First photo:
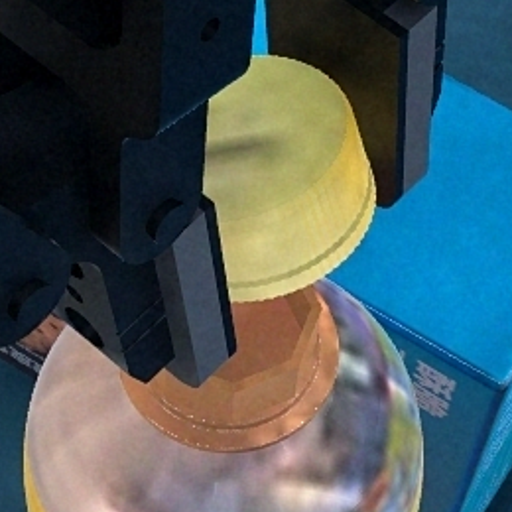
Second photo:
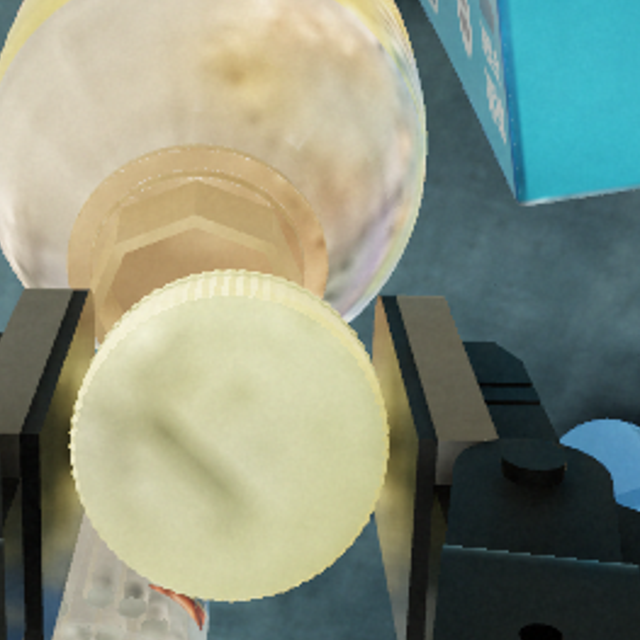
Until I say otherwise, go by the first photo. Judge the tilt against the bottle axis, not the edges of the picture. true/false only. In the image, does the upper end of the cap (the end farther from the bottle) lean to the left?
true
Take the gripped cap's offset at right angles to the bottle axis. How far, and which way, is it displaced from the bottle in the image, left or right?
2.5 mm right
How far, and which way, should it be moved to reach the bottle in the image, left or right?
2.5 mm left
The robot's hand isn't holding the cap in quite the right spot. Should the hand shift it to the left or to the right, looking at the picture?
It should shift it to the left.
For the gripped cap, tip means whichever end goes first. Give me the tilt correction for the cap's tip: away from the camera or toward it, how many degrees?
Away from the camera, 12°
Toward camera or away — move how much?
3.0 mm toward the camera.
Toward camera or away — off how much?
3.0 mm away from the camera.
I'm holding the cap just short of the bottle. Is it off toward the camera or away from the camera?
It's off away from the camera.
